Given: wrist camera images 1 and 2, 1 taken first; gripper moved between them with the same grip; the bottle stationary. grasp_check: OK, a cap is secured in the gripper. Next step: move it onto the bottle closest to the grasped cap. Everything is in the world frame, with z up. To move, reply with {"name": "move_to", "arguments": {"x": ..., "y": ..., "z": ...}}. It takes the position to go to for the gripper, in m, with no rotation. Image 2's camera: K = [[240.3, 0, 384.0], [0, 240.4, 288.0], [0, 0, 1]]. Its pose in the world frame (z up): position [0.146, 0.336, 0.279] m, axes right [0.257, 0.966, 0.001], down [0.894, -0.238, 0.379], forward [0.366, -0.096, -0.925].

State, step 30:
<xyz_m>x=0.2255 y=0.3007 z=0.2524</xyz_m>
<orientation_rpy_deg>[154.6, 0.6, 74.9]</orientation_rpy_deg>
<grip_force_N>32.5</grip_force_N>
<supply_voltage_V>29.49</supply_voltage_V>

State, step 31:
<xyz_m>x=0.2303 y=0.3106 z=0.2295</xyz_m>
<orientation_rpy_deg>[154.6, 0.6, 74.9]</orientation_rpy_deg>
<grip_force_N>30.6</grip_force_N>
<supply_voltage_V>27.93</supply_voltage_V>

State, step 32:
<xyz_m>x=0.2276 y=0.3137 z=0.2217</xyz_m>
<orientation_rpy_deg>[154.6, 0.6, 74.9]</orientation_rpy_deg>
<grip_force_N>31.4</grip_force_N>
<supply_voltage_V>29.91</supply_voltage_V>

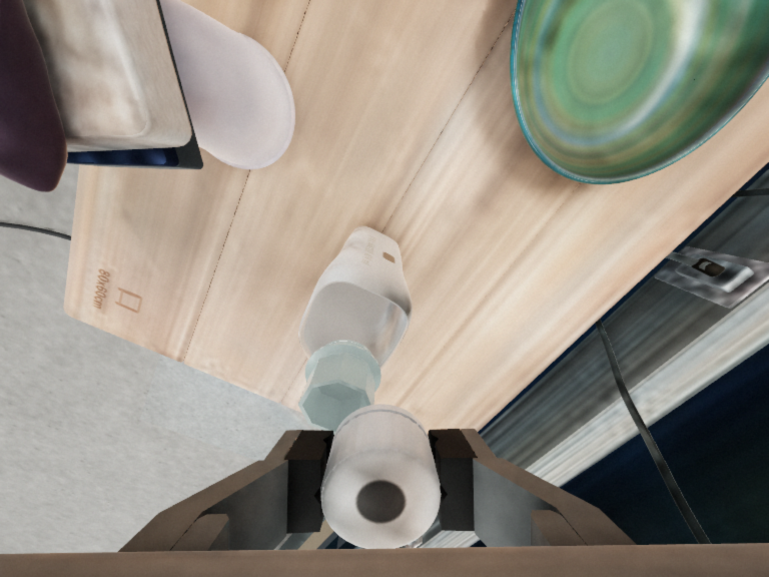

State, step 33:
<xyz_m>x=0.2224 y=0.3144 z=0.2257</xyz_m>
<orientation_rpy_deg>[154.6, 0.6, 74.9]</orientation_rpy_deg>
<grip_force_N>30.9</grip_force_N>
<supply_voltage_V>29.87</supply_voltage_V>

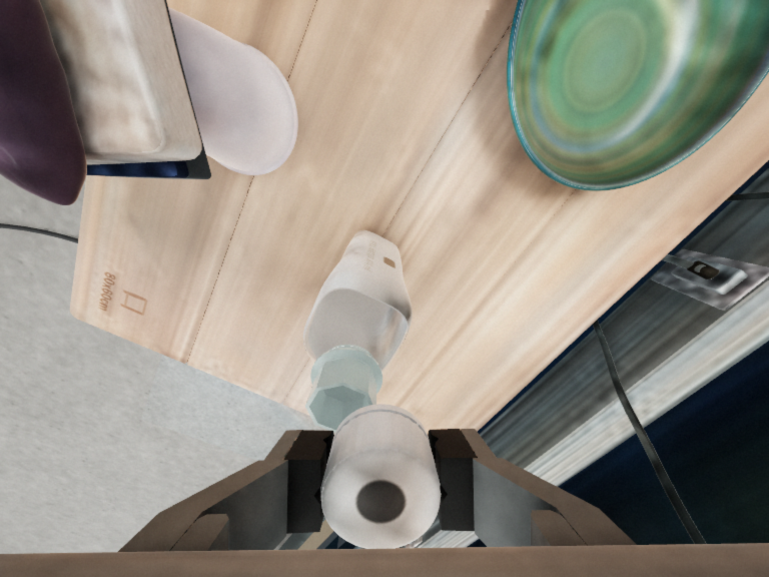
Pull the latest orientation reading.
[154.6, 0.6, 74.9]
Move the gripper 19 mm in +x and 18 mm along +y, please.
{"name": "move_to", "arguments": {"x": 0.2414, "y": 0.3324, "z": 0.2257}}
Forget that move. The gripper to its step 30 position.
{"name": "move_to", "arguments": {"x": 0.2255, "y": 0.3007, "z": 0.2524}}
